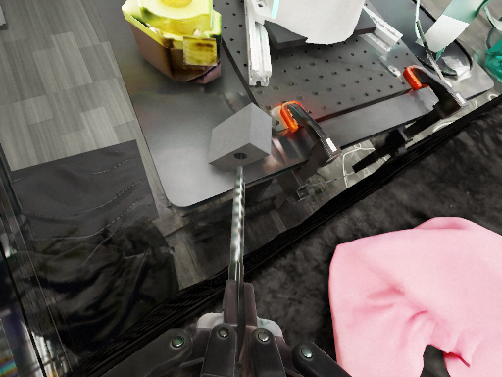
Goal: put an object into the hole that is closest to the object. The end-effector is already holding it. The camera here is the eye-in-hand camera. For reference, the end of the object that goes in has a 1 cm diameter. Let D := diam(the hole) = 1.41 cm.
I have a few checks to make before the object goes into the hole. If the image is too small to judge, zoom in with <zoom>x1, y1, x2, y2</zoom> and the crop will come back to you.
<zoom>210, 130, 310, 230</zoom>
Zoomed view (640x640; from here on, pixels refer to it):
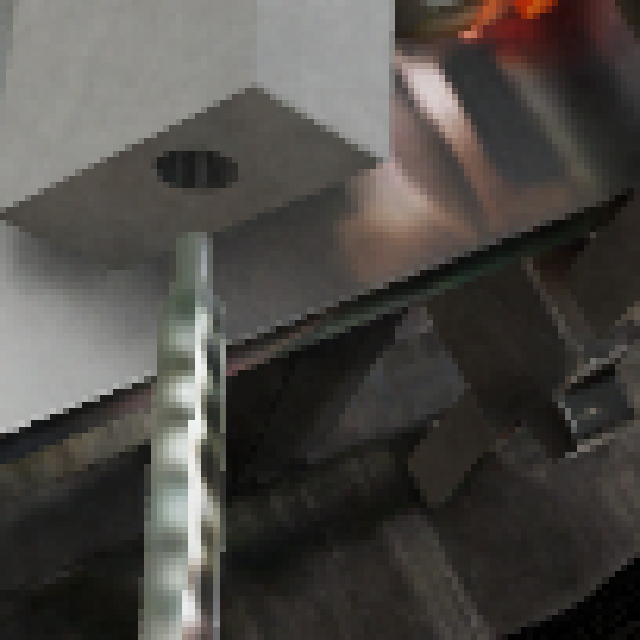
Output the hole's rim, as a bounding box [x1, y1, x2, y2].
[152, 148, 240, 191]
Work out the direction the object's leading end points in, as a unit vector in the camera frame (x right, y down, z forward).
[0.00, -0.82, 0.57]
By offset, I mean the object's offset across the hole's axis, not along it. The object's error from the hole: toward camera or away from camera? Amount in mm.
Toward camera, 3.6 mm.
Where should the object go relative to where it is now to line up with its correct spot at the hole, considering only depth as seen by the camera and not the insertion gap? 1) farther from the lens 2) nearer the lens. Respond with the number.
1
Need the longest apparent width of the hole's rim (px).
88 px
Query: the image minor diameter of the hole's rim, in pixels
42 px
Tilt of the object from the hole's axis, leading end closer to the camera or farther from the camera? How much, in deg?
Farther, 15°
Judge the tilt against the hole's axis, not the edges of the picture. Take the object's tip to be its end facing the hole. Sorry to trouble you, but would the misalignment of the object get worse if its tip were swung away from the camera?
Yes
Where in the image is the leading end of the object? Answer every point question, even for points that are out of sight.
(194, 245)
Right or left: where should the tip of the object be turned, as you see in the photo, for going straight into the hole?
right
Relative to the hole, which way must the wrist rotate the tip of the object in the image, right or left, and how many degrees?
Right, 2 degrees
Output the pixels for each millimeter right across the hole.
6.2
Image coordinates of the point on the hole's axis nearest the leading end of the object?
(190, 254)
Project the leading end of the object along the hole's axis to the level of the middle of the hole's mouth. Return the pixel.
(200, 160)
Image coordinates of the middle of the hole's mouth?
(196, 170)
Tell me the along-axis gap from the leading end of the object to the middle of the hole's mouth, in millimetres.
14.9 mm
